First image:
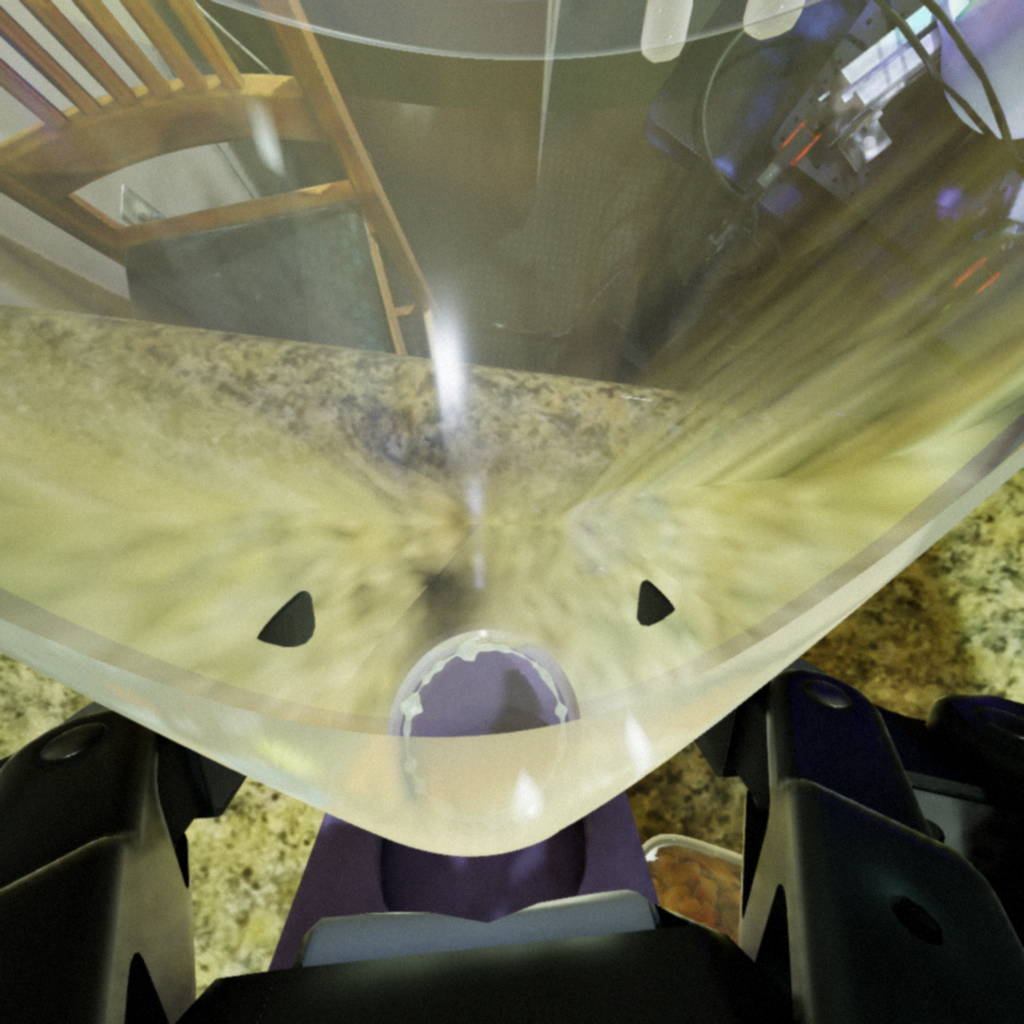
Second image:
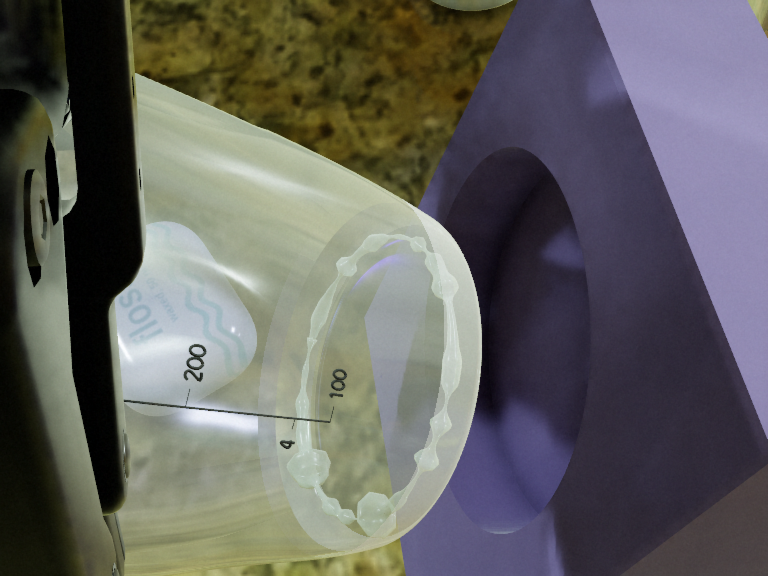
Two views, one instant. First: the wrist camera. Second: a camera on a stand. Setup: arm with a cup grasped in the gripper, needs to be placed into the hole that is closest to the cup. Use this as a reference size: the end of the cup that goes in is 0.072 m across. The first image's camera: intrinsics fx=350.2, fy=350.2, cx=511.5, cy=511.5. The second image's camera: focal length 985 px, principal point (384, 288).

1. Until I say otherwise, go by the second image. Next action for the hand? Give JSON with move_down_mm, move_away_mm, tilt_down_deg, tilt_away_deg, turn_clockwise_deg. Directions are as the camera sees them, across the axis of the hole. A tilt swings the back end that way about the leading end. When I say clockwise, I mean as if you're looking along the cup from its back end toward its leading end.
{"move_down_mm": -8.4, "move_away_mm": -14.1, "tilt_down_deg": 8, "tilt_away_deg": 13, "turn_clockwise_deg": 0}
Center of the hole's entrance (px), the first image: (484, 798)
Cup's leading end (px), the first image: (485, 723)
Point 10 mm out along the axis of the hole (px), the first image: (484, 781)
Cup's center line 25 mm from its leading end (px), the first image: (484, 693)
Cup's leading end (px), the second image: (388, 379)
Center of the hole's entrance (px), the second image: (492, 339)
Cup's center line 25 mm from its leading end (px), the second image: (277, 359)
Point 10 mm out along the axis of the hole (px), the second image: (444, 337)
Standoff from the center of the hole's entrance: 16 mm
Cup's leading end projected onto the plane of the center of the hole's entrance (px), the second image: (462, 380)
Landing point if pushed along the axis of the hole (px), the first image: (486, 750)
